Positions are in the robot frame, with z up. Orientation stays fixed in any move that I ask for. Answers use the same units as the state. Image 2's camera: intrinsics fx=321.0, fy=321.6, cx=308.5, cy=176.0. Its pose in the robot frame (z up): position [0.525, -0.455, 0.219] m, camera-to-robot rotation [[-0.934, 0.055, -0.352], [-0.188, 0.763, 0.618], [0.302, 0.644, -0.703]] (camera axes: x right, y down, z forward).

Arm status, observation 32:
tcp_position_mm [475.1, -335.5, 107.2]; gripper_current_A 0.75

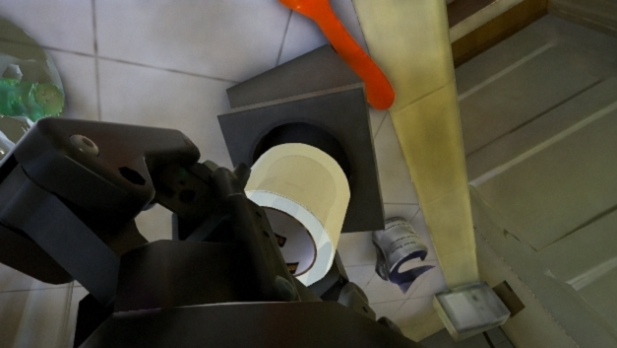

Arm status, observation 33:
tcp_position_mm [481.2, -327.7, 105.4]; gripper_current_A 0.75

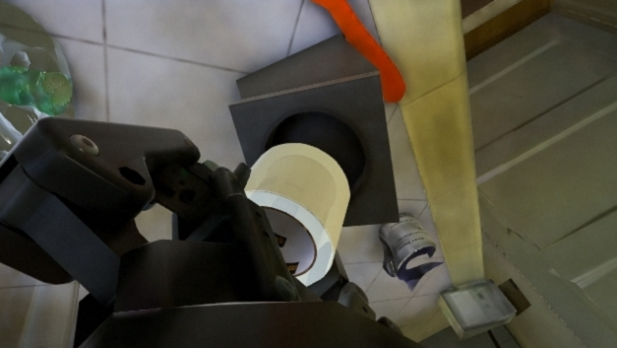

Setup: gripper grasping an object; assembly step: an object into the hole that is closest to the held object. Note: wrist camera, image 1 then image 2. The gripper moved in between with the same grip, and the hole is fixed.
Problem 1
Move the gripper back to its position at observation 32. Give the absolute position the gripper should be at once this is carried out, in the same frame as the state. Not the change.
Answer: [475.1, -335.5, 107.2]
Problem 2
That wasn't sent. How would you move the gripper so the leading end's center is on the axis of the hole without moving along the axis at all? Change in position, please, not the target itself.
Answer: [-4.1, -14.3, -1.1]
